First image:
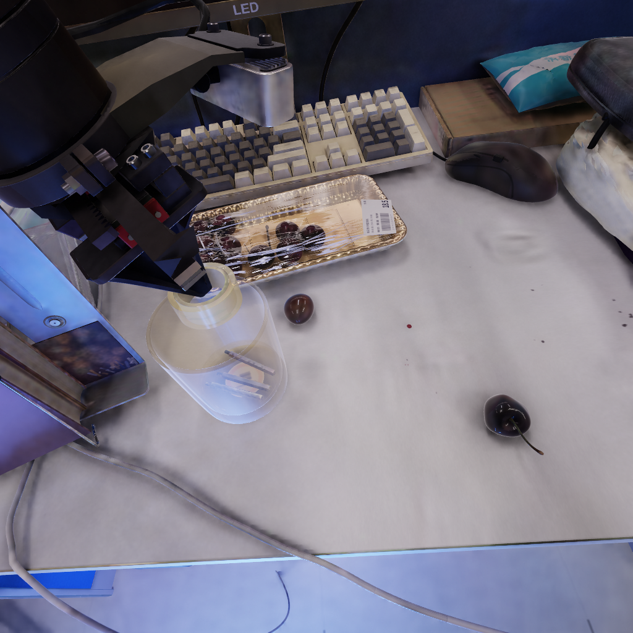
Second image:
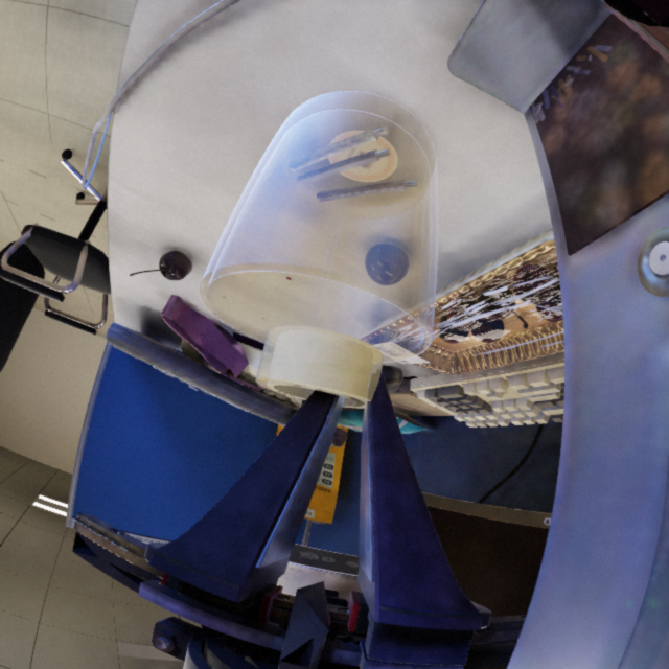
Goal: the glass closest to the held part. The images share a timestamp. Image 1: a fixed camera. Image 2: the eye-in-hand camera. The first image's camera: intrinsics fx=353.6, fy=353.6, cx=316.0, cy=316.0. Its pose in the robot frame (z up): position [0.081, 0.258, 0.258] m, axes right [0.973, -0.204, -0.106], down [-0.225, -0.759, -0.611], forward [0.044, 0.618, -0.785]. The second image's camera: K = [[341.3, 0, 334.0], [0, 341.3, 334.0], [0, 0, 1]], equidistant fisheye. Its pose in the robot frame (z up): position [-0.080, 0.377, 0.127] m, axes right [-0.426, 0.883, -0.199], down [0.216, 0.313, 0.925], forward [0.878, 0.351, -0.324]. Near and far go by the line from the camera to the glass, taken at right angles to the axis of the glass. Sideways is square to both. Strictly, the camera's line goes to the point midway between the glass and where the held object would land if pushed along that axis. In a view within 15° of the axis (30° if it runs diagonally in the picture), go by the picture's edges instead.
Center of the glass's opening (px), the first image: (207, 318)
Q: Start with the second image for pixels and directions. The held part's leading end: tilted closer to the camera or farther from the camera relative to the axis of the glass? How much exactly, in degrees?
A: 1 degree closer
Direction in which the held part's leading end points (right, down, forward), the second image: [0.19, -0.93, 0.30]
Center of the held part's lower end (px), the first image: (210, 304)
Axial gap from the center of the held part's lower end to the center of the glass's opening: 4.4 mm
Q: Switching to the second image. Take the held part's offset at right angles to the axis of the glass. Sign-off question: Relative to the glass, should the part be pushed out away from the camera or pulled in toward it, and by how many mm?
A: In toward the camera, 5.7 mm
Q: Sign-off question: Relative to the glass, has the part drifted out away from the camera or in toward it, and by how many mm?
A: Out away from the camera, 5.7 mm
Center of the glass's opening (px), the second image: (312, 326)
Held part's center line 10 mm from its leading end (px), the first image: (205, 293)
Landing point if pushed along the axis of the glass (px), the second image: (327, 335)
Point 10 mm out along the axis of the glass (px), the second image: (306, 355)
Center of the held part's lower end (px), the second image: (324, 347)
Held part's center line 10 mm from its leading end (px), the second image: (319, 375)
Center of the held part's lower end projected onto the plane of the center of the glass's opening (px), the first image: (212, 308)
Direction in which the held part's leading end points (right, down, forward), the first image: [0.09, 0.63, 0.77]
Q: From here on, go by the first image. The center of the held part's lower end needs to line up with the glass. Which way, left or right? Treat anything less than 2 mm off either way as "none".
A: Left
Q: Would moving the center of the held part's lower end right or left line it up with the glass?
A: Left
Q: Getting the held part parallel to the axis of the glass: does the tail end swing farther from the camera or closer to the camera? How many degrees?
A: 1 degree closer
